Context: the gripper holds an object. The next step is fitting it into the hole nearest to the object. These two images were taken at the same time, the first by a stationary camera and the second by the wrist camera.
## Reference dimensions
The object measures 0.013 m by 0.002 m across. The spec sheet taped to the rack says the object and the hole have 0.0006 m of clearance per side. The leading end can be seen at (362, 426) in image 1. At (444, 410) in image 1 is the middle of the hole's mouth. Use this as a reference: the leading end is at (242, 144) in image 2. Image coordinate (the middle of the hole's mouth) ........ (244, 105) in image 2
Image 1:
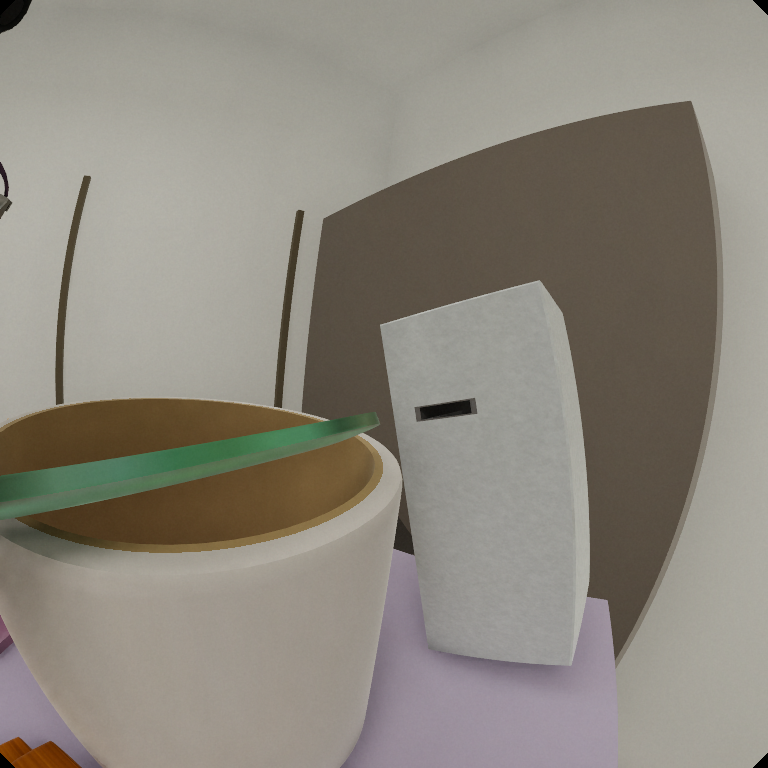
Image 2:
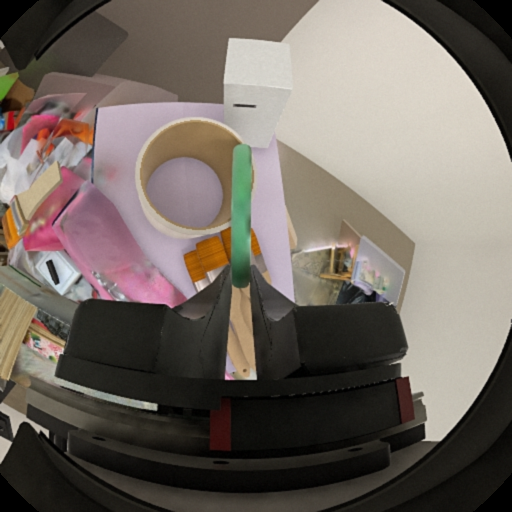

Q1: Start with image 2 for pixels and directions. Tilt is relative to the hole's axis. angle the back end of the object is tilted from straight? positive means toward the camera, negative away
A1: -2°
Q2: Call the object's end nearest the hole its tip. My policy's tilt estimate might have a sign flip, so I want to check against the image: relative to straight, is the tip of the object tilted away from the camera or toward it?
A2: The tip is tilted toward the camera.
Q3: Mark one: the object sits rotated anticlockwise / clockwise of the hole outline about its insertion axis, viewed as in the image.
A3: anticlockwise
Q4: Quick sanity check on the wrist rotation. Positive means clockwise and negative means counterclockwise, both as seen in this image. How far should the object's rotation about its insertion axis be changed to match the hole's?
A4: 14°
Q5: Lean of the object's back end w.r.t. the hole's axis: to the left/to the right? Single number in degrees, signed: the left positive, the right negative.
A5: 0
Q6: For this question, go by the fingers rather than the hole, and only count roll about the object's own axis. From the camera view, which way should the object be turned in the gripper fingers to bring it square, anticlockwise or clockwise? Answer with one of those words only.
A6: clockwise
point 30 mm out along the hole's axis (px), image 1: (377, 424)
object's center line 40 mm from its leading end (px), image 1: (135, 477)
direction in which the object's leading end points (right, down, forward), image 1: [0.54, -0.05, 0.84]
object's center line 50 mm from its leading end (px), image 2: (241, 214)
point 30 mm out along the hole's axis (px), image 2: (243, 139)
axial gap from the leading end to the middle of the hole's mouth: 34 mm
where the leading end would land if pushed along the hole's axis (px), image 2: (244, 105)
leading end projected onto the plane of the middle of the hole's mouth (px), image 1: (443, 410)
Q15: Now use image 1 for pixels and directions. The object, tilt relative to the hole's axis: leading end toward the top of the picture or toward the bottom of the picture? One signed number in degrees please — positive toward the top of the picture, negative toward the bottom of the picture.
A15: +2
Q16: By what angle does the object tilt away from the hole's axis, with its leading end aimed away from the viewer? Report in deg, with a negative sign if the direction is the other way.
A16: 0
